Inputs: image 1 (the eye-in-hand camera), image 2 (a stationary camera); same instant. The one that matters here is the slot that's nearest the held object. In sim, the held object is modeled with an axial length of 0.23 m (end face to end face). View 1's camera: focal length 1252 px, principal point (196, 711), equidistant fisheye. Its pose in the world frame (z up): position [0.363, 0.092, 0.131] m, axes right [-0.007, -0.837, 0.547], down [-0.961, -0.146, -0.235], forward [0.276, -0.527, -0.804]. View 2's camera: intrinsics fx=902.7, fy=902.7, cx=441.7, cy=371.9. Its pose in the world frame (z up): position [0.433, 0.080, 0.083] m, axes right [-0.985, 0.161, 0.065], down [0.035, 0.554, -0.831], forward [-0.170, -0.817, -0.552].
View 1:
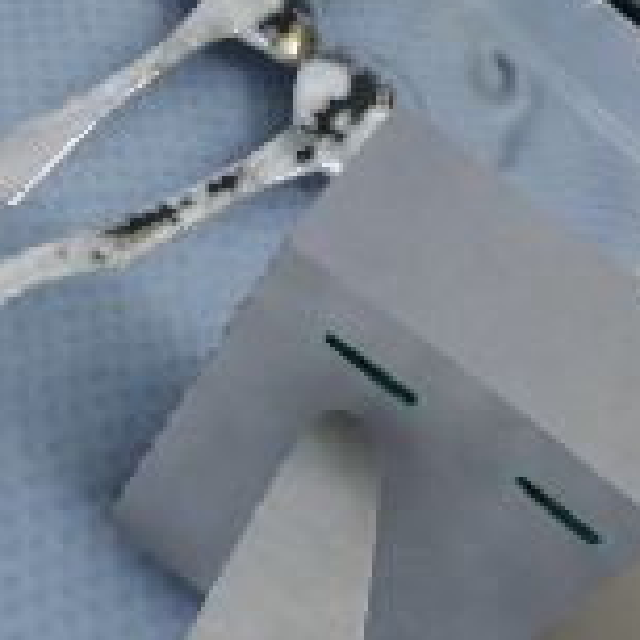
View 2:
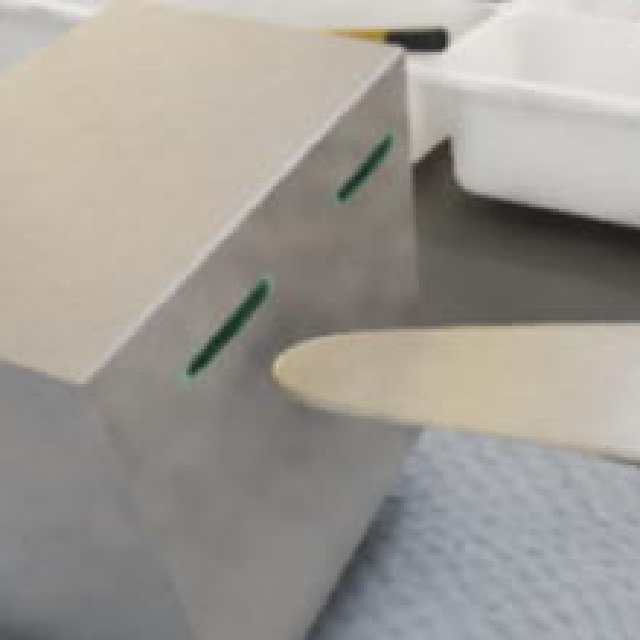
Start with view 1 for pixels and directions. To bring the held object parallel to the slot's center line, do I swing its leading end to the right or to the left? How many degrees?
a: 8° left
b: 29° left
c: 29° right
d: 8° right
d
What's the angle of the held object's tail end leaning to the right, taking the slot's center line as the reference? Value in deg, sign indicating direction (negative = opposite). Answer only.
8
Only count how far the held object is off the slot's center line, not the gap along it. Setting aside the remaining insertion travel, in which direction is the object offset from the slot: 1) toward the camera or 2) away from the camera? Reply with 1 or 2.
2
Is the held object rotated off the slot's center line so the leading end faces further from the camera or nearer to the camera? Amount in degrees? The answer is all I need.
further, 9°
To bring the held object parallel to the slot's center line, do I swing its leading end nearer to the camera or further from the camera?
nearer
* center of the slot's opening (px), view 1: (370, 370)
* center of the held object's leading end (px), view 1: (351, 416)
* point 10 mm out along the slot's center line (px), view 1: (338, 421)
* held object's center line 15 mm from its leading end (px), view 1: (327, 495)
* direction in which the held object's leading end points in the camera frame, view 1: [0.26, -0.73, 0.63]
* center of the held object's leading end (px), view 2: (273, 366)
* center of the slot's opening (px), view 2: (230, 329)
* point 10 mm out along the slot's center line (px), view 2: (329, 358)
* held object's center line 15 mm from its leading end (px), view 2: (424, 376)
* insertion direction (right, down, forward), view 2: [-0.92, -0.26, 0.29]
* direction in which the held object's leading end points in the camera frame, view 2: [-0.95, -0.06, 0.32]
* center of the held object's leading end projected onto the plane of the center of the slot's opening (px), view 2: (249, 359)
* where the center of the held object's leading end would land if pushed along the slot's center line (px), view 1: (359, 403)
